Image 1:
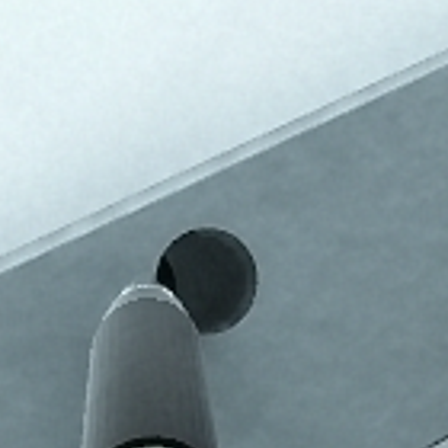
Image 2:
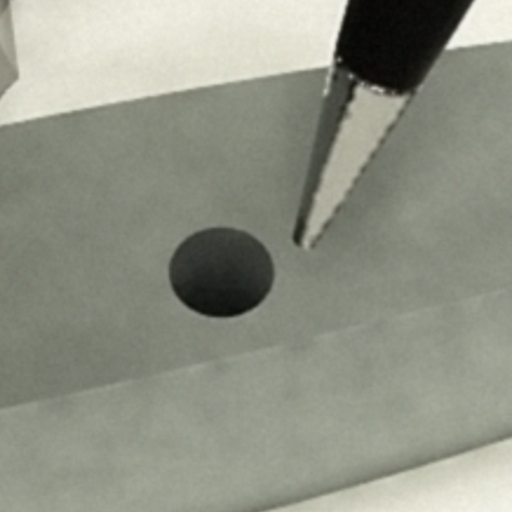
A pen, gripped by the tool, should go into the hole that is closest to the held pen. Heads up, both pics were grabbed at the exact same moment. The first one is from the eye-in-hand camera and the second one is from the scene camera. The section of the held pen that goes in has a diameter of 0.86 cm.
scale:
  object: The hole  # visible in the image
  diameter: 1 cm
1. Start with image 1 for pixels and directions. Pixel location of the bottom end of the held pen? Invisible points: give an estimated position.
(144, 284)

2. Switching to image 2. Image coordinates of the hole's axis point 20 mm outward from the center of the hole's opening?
(224, 133)

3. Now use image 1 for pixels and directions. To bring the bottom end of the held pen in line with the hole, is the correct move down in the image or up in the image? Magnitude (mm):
Up, 0.4 mm

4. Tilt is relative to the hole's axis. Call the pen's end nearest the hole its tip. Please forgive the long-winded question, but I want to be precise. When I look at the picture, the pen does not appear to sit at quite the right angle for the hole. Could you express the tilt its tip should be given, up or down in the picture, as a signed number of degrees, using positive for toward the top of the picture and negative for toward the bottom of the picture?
-11.7°

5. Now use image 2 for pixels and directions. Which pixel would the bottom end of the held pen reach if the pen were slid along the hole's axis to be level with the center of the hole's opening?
(297, 279)

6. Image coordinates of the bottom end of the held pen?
(303, 241)

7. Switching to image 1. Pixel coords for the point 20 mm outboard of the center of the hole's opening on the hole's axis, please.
(257, 277)

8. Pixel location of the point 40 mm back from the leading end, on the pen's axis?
(148, 392)

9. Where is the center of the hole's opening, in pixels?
(206, 281)

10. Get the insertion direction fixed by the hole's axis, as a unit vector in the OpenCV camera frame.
[-0.29, 0.23, 0.93]

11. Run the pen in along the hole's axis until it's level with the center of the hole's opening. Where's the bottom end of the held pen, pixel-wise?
(131, 285)

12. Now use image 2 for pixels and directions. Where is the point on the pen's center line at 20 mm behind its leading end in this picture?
(380, 61)

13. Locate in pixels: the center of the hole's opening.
(221, 271)
